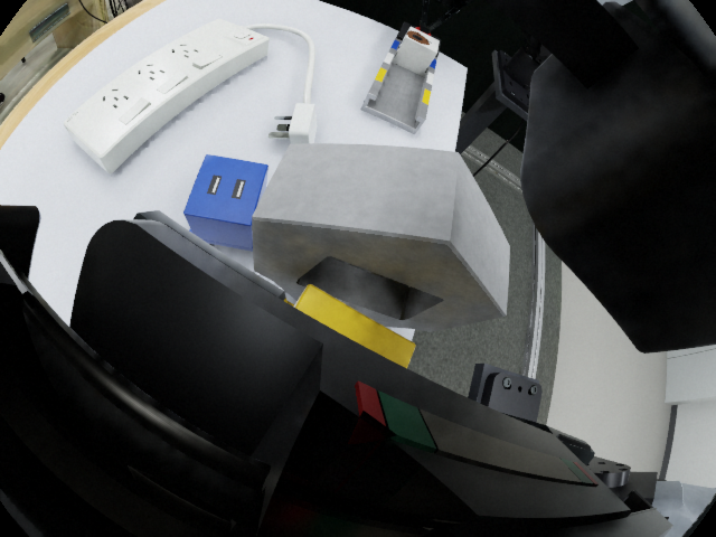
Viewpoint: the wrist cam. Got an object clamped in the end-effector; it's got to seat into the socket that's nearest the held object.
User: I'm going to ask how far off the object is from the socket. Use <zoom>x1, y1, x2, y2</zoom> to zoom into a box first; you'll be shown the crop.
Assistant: <zoom>200, 180, 490, 470</zoom>
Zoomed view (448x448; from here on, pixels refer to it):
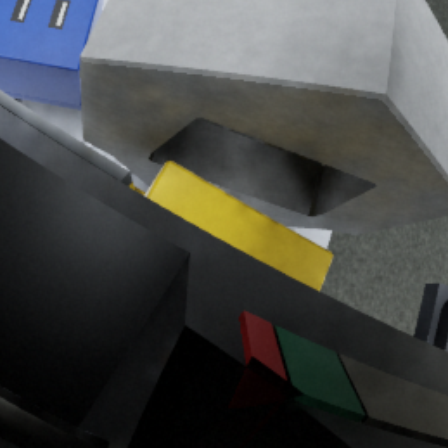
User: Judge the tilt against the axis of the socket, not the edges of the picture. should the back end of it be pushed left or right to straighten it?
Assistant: right
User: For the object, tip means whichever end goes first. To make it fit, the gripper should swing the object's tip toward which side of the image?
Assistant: Left
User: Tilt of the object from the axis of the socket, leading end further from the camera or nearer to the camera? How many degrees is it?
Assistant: Further, 5.7°
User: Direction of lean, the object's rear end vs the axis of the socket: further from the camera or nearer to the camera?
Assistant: Nearer
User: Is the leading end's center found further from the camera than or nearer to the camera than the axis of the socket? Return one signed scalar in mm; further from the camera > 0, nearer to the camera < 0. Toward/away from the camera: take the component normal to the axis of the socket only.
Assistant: 4.1
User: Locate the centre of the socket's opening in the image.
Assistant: (258, 175)
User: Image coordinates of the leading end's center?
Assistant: (226, 223)
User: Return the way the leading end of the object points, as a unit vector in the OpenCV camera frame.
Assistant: [0.41, -0.79, 0.45]
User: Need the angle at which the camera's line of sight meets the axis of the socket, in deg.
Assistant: 72.4°
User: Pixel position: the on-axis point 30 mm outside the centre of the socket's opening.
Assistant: (229, 286)
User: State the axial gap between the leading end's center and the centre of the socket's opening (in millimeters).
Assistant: 13.8 mm
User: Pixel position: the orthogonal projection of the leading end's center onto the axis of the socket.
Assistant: (245, 225)
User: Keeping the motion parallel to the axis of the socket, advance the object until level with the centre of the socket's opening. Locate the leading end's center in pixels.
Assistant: (240, 174)
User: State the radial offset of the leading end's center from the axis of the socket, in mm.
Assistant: 6.4 mm
